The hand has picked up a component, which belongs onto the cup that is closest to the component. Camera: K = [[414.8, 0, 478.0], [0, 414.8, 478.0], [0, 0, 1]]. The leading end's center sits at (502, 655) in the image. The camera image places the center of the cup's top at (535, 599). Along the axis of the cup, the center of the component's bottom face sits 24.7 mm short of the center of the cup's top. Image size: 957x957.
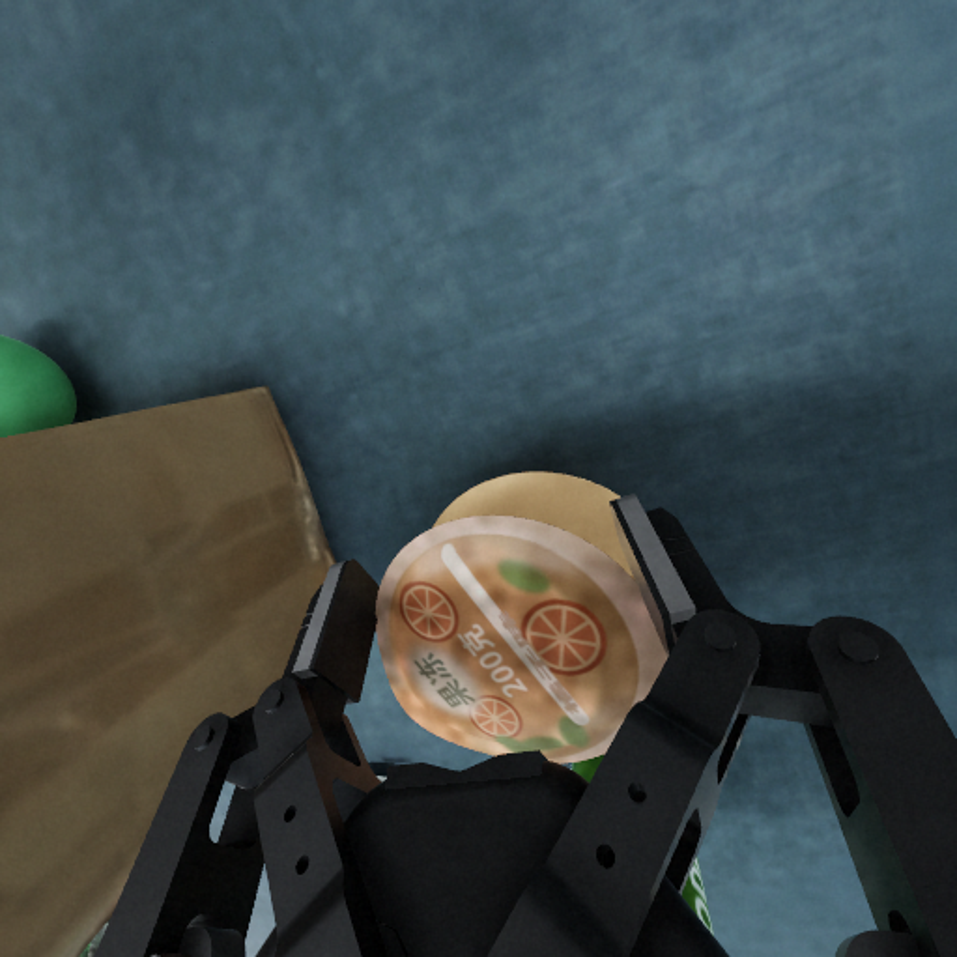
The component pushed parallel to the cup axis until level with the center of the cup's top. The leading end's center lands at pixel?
(514, 607)
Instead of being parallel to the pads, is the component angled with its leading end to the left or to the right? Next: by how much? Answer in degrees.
Can't tell exactly from this view: probably between 3 deg left and 47 deg right. I'd look again from closer, or from another side.
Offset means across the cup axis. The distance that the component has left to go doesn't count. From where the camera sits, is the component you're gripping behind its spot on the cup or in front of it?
Behind
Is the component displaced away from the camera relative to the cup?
Yes
